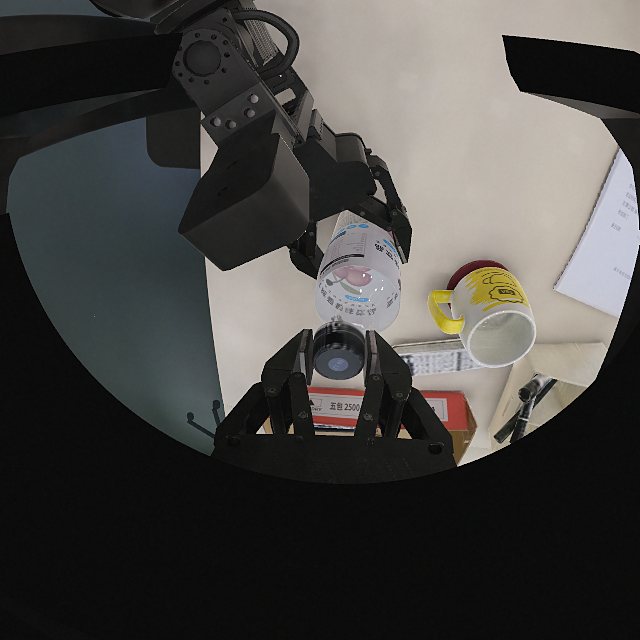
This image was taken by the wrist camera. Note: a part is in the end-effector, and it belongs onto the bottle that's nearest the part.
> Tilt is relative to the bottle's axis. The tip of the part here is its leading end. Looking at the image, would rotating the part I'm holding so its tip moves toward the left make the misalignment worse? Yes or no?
Yes
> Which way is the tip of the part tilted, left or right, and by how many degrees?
Left, 5 degrees
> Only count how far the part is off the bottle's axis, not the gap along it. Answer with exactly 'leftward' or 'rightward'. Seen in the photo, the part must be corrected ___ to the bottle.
rightward
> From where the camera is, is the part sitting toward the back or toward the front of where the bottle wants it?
front
